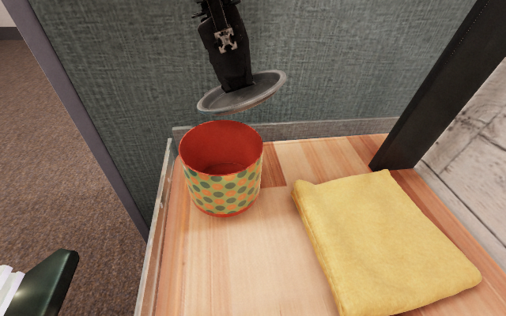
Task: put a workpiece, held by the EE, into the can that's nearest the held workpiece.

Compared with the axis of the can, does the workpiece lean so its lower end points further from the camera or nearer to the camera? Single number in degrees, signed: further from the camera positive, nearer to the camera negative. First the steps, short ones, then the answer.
Lower end at [243, 97]
10 mm back along its center line: [238, 84]
If it were straight, that would be at [243, 84]
The difference has a component of 1.4 px further from the camera
At about 0.68 px/mm, that's 1.4 / 0.68 = 2.1 mm
Its tail end leans asin(2.1 / 10) = 12° that way, so its lower end points nearer to the camera
Answer: -12

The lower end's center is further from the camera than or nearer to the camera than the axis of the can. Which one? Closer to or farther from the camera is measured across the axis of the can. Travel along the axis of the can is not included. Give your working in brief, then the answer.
Lower end at [243, 97], can at [221, 144]
Gap along the axis ≈ 29.7 mm
Pushed straight in, it lands at [243, 130]
Its miss has a component of 13.0 px further from the camera
Scale that way ≈ 0.81 px/mm
Offset = 13.0 / 0.81 = 16.0 mm
Answer: Further

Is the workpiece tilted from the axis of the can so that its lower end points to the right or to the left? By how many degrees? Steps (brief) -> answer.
Lower end at [243, 97]
10 mm back along its center line: [238, 84]
If it were straight, that would be at [243, 84]
The difference has a component of 4.8 px to the left
At about 1.44 px/mm, that's 4.8 / 1.44 = 3.3 mm
Its tail end leans asin(3.3 / 10) = 19° that way, so its lower end points to the right
Answer: Right, 19°

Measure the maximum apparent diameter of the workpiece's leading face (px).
78 px

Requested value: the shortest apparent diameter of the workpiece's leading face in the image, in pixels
24 px

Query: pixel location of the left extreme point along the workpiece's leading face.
[207, 110]

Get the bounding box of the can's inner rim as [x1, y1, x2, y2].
[179, 120, 262, 174]
